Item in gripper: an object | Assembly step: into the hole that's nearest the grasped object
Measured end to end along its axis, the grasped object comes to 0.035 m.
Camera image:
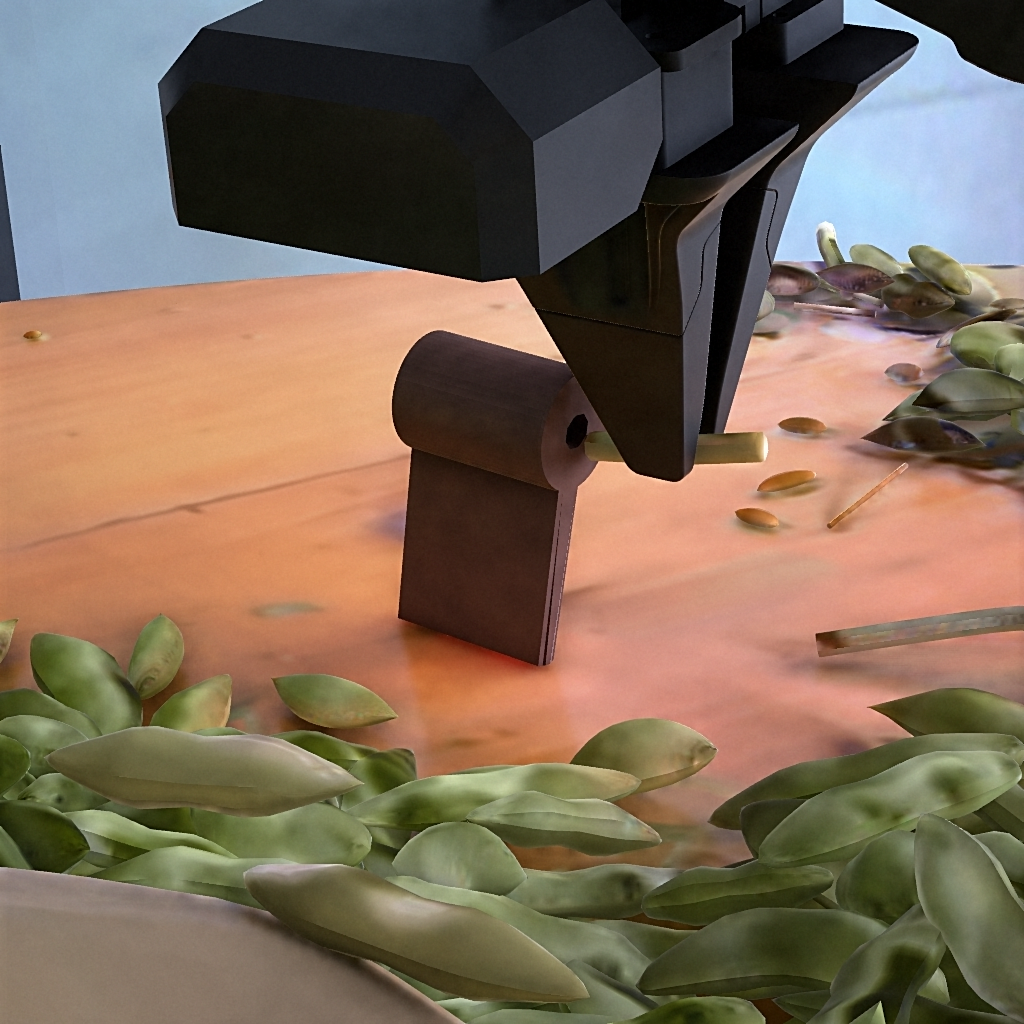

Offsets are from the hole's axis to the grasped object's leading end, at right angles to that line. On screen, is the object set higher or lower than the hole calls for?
lower
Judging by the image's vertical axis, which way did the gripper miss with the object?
Down
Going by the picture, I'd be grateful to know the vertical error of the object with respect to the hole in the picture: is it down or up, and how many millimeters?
Down, 1.7 mm
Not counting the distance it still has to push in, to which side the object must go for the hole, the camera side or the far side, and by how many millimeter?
To the camera side, 3.6 mm.
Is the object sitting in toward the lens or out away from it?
out
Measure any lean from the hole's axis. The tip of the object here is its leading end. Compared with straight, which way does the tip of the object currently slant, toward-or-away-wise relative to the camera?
Away from the camera
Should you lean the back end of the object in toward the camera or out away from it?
away
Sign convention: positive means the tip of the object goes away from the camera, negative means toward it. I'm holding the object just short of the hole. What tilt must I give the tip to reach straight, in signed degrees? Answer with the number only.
-4
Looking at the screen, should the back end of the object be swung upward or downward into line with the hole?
downward
